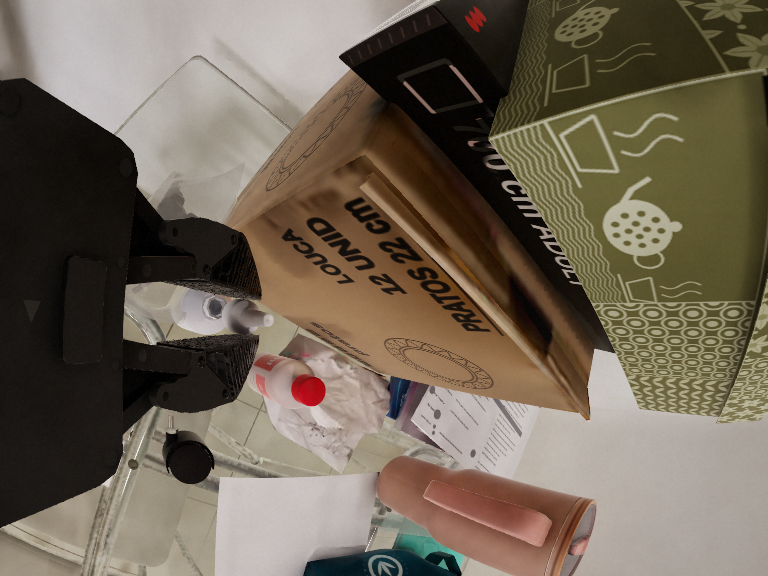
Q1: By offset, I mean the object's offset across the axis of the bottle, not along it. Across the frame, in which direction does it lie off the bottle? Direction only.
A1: right

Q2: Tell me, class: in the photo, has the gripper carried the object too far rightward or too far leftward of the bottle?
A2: It has carried it too far rightward.

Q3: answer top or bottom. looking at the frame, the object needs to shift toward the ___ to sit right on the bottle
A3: top

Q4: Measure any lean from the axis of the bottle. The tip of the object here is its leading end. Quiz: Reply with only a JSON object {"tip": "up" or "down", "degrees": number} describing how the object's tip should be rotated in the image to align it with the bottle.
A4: {"tip": "down", "degrees": 2}

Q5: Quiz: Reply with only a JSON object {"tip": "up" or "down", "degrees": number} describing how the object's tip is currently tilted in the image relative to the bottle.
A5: {"tip": "up", "degrees": 2}

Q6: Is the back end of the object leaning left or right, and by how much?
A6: Right, 5°

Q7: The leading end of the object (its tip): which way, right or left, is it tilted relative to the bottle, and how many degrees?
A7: Left, 5°

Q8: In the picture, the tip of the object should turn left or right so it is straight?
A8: right
